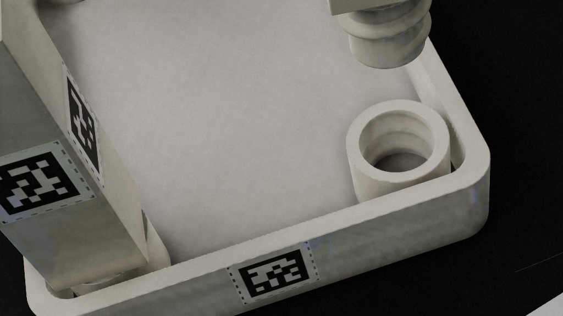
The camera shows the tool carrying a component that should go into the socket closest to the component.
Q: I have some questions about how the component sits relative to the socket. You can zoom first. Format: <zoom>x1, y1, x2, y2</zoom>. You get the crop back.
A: <zoom>240, 0, 530, 290</zoom>
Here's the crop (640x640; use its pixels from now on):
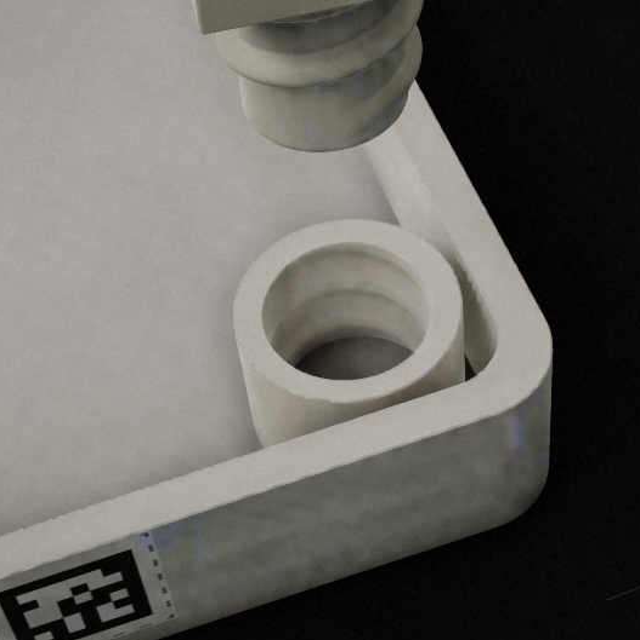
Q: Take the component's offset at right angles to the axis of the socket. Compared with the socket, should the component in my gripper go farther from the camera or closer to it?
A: It should go farther from the camera.
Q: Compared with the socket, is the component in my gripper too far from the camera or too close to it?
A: It's too close to the camera.
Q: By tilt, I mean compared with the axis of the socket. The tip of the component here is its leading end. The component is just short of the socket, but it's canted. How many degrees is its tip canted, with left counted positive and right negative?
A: +2°
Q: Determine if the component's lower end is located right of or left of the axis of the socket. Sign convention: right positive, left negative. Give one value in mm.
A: 0.5
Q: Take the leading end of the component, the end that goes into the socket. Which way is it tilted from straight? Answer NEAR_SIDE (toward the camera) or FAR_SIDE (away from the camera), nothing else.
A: NEAR_SIDE
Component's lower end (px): (325, 100)
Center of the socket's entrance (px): (346, 309)
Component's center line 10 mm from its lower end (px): (320, 36)
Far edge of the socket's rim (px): (338, 243)
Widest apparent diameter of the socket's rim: 170 px
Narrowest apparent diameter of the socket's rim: 135 px
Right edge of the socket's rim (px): (432, 299)
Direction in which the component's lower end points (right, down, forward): [0.16, 0.65, 0.74]
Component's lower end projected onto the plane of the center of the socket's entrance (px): (351, 324)
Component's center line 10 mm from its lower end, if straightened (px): (318, 42)
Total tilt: 6°
